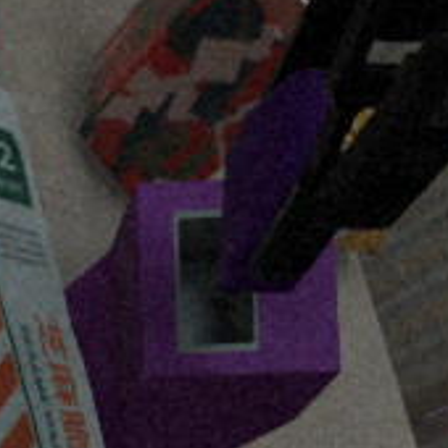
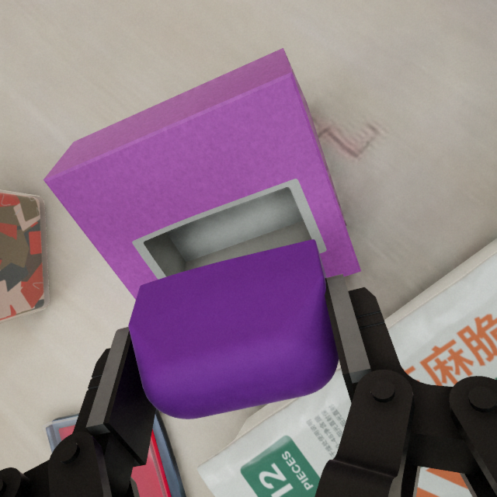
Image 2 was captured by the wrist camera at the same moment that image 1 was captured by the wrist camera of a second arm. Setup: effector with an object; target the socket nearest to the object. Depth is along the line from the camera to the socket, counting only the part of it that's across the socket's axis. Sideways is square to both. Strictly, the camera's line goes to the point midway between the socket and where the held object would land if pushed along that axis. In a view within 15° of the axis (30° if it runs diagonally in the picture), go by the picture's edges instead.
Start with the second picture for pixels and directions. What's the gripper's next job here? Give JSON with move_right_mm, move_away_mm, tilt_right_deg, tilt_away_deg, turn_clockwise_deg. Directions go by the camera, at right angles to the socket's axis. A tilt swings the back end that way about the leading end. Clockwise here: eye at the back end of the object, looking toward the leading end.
{"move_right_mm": -3.6, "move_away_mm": 3.8, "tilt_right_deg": 0, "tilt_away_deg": -2, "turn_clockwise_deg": -5}
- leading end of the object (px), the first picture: (258, 226)
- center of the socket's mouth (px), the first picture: (216, 280)
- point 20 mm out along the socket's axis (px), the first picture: (237, 243)
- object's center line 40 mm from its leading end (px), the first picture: (312, 130)
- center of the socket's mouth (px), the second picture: (229, 245)
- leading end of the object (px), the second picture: (238, 292)
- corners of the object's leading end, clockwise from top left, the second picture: (137, 281), (315, 235), (333, 301), (174, 339)
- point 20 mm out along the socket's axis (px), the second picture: (228, 275)
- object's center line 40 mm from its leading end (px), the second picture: (238, 389)
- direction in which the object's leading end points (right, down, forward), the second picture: [-0.02, -0.61, 0.80]
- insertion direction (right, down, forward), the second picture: [-0.01, -0.58, 0.81]
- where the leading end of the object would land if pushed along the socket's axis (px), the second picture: (238, 238)
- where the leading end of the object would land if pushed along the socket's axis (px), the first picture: (220, 289)
